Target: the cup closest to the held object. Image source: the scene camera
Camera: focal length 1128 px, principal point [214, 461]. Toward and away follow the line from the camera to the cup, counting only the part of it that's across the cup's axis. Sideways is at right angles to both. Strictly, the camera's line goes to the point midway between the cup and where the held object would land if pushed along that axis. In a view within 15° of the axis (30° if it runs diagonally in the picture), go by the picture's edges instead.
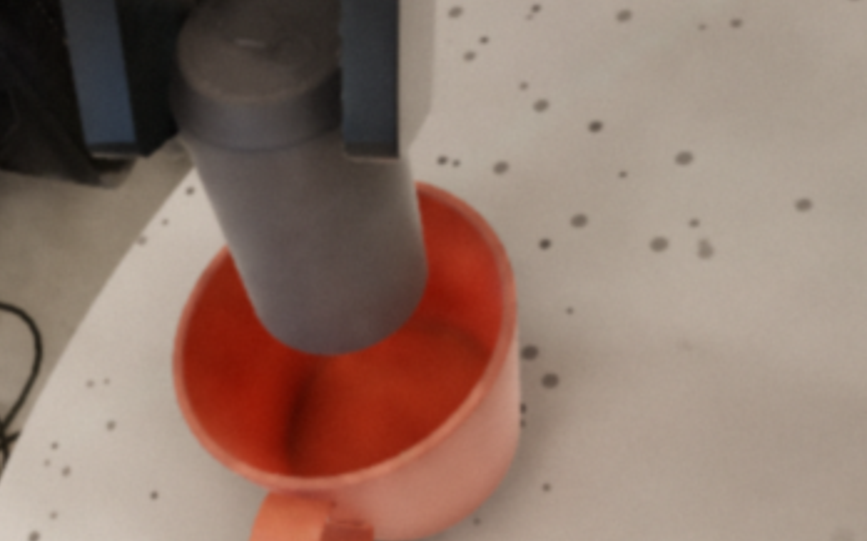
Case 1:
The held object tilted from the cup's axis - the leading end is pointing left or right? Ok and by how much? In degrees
8 degrees left
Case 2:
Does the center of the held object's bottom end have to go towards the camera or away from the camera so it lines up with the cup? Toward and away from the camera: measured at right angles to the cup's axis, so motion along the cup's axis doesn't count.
Towards
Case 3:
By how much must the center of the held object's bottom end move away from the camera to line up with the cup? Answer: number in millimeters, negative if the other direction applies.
-3.2
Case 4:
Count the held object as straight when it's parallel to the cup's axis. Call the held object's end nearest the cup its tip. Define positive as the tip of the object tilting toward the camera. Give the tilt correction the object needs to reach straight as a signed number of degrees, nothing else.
4
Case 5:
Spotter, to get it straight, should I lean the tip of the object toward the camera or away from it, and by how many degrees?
Toward the camera, 4°
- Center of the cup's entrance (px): [332, 323]
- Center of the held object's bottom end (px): [340, 285]
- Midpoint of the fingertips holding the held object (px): [272, 137]
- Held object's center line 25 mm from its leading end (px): [311, 184]
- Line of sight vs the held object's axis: 35 degrees
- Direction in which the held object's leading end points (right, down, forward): [0.26, 0.42, 0.87]
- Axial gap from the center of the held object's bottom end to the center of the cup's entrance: 3.3 mm
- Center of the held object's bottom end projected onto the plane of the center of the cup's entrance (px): [346, 296]
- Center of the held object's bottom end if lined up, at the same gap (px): [326, 312]
